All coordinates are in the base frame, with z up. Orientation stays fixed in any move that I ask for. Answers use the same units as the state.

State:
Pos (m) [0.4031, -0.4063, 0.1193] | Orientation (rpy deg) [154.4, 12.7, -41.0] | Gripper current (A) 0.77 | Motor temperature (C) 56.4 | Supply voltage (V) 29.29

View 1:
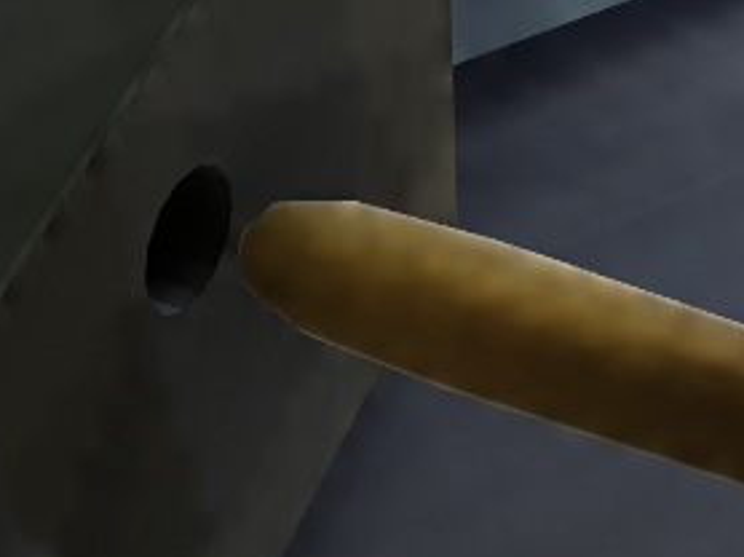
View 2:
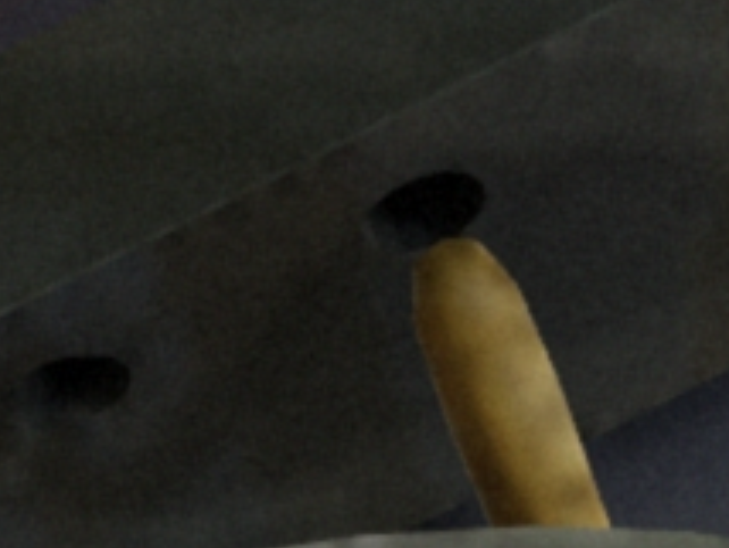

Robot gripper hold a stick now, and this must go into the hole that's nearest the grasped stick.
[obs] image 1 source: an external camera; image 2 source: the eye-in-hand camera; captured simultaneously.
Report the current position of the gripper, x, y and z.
[0.4031, -0.4063, 0.1193]
